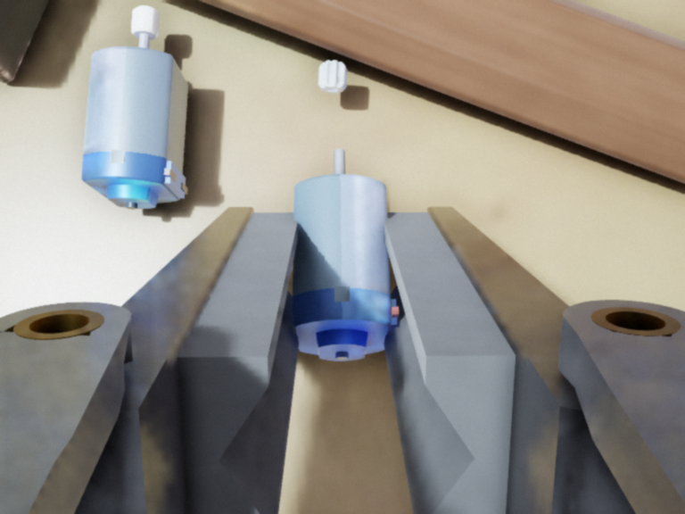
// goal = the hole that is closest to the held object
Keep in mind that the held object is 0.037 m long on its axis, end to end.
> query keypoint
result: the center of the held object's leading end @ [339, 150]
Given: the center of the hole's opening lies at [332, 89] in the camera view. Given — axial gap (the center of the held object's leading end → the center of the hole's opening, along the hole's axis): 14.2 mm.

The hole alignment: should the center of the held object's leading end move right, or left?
left
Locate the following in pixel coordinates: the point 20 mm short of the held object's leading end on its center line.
[340, 257]
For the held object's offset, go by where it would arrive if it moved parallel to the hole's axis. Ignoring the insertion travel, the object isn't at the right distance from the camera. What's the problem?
It's too close to the camera.
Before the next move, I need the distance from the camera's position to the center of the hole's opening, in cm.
14.2 cm
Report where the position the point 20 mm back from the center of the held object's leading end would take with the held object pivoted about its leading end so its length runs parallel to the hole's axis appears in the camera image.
[333, 266]
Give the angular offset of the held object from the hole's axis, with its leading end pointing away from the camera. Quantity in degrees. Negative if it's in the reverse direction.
+15
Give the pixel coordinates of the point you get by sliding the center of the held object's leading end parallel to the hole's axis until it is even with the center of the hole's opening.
[343, 71]
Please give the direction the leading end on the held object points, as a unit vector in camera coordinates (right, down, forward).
[-0.01, -0.92, 0.40]
